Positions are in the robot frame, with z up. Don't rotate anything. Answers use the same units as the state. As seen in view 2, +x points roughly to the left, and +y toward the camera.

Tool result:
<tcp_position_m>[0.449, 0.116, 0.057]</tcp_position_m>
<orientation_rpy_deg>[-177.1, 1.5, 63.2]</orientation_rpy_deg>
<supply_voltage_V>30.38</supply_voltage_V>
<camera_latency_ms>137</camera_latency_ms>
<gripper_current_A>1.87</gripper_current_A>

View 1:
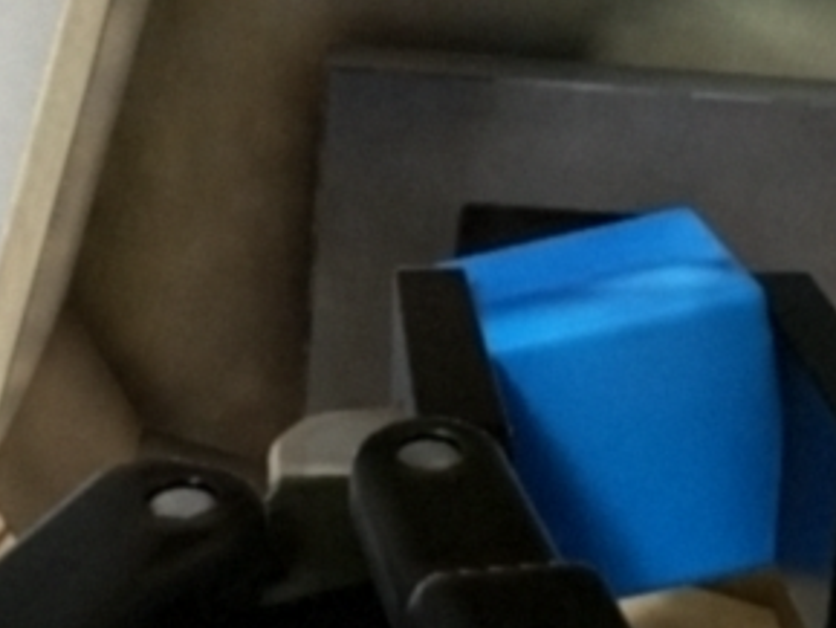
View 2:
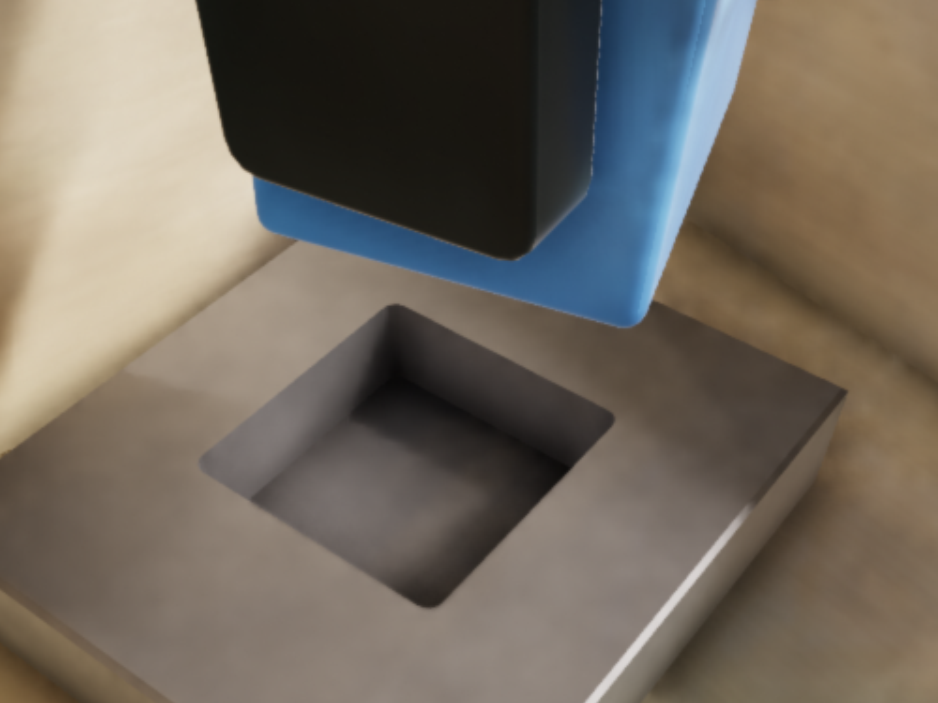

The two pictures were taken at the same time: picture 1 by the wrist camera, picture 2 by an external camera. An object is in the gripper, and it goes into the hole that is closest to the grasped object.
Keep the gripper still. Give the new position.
[0.449, 0.116, 0.057]
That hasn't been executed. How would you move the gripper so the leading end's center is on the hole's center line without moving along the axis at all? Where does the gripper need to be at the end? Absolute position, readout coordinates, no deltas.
[0.457, 0.115, 0.057]
